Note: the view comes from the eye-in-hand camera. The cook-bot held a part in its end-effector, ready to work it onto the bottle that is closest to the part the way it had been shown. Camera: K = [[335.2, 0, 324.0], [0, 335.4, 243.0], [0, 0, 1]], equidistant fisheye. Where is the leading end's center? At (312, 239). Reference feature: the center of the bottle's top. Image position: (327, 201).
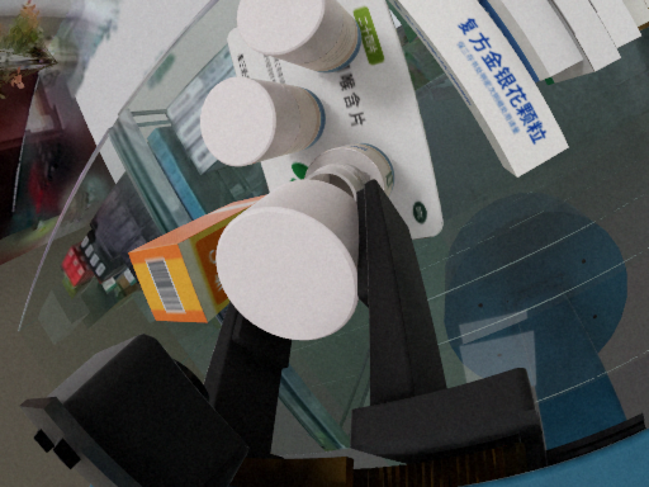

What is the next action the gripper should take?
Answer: Swing the part's back end 3 deg to the left and 4 deg toward the top of the picture, pivoting on its leading end. Move the part 6 mm to the left and 4 mm toward the top of the picture. Then push it straight on.
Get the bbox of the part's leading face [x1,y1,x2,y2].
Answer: [256, 179, 374, 292]
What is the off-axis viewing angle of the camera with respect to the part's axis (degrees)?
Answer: 31 deg
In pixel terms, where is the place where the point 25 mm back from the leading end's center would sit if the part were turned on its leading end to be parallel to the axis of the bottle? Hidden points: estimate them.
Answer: (278, 272)
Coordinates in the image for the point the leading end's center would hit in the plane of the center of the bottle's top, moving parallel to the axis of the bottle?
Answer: (341, 212)
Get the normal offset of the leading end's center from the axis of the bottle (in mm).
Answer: 8 mm
